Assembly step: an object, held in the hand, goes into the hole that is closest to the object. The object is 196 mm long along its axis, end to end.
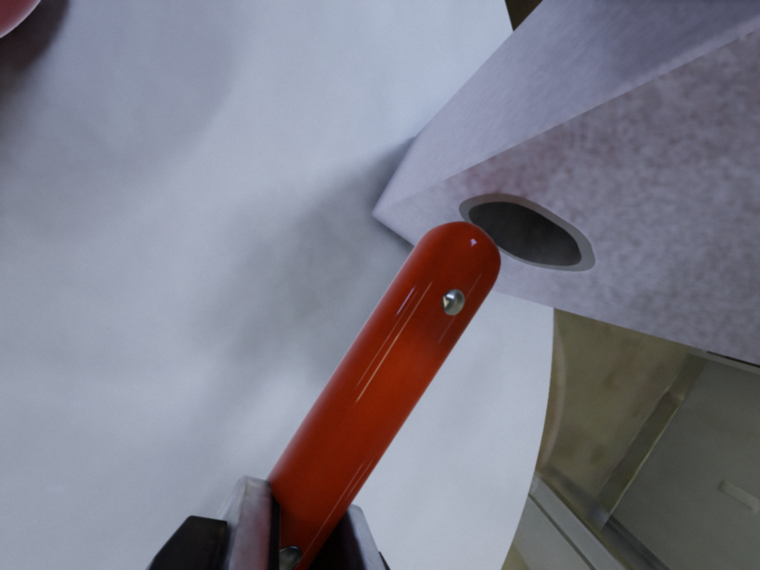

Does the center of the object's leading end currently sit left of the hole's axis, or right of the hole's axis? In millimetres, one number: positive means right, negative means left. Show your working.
Leading end at [475, 231], hole at [520, 236]
Gap along the axis ≈ 3.3 mm
Pushed straight in, it lands at [483, 218]
Its miss has a component of 40.9 px left
Scale that way ≈ 5.06 px/mm
Offset = 40.9 / 5.06 = 8.1 mm
So: -8.1

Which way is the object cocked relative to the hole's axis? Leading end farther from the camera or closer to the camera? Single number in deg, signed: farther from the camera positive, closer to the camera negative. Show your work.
If it were straight, the object would be seen about 69° from end-on
It's seen about 62° from end-on
Its rear end leans 69 - 62 = 7° closer to the camera, so its leading end points farther from the camera
So: 7

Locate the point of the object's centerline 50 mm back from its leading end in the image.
[340, 436]

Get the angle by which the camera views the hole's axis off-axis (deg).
66°

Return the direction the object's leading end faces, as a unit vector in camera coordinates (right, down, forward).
[0.57, -0.82, 0.08]

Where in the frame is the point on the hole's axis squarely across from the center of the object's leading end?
[511, 250]
